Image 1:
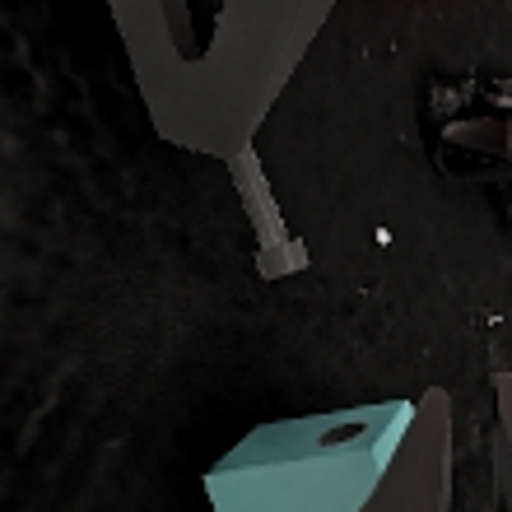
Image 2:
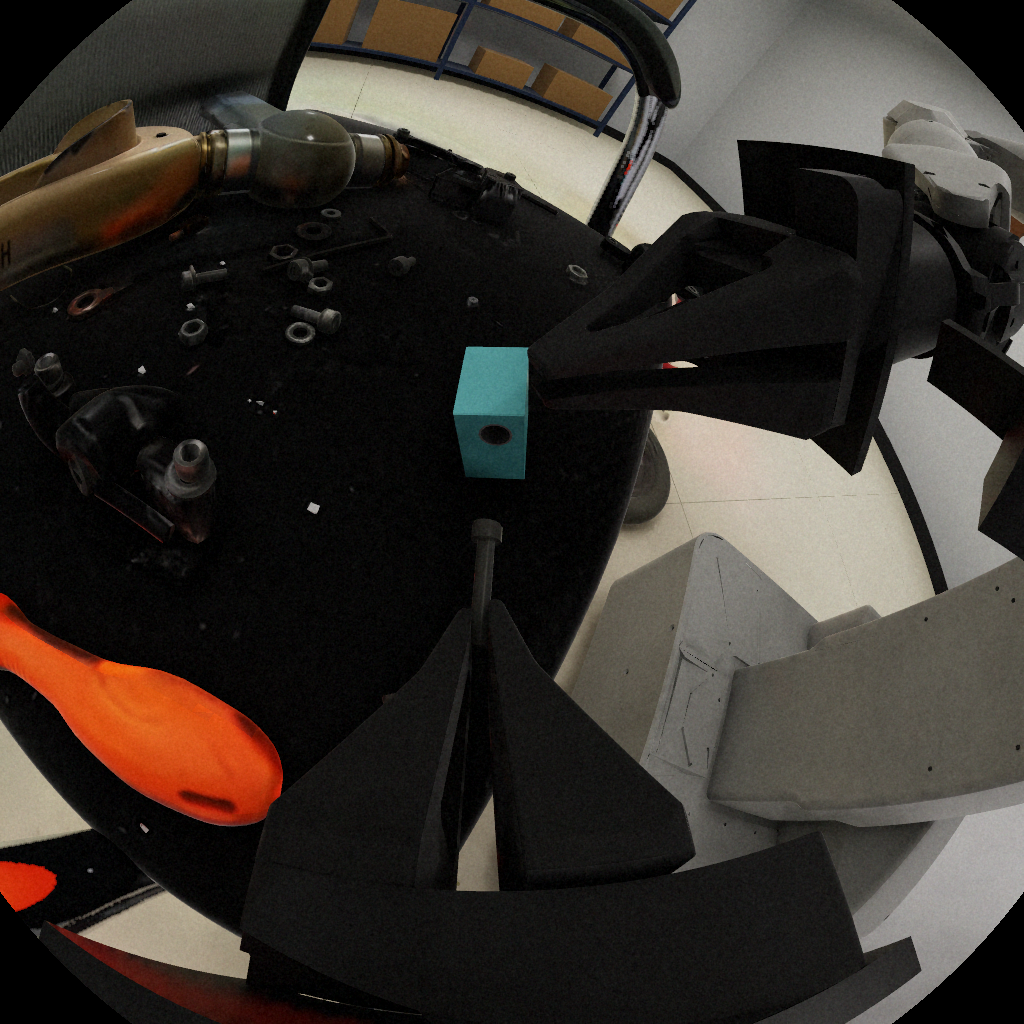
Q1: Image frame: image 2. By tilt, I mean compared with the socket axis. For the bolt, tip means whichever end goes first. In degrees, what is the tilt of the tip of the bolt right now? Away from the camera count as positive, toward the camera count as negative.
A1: -5°
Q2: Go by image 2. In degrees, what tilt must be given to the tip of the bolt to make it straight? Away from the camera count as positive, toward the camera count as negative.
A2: +5°
